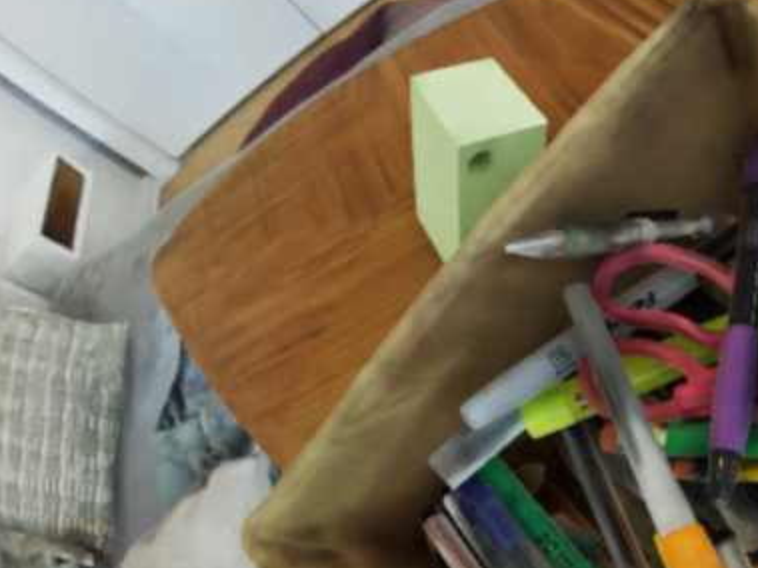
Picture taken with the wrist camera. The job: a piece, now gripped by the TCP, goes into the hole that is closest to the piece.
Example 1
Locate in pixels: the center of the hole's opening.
(481, 162)

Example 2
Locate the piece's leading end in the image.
(575, 290)

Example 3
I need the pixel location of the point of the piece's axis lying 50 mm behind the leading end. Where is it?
(639, 443)

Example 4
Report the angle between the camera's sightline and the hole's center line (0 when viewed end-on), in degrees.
46 degrees

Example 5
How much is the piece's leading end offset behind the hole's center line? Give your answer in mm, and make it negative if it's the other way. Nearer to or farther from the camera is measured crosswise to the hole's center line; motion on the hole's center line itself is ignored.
-3

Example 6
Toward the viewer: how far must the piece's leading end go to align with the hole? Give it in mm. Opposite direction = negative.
-3

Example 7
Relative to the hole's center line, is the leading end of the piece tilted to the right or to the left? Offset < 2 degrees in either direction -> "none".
Right

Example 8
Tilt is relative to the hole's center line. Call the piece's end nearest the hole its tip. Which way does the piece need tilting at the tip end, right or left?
Left

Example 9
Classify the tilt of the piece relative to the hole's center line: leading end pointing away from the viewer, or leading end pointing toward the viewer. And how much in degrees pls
Away, 5 degrees

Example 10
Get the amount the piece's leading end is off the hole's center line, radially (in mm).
3 mm
